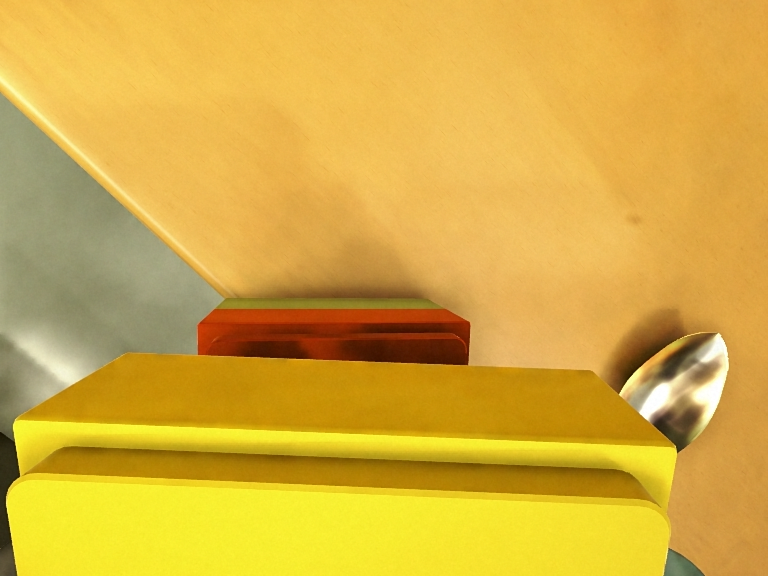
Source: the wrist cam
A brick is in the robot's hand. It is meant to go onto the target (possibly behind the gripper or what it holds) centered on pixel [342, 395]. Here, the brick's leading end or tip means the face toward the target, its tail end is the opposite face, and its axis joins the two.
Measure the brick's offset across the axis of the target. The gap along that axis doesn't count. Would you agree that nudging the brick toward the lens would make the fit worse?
Yes

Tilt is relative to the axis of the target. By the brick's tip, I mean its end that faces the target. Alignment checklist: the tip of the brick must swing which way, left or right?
left

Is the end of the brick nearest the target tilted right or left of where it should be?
right

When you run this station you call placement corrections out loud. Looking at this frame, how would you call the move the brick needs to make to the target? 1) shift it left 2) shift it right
2

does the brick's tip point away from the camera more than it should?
no

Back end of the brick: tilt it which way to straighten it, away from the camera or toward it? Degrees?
Toward the camera, 2°
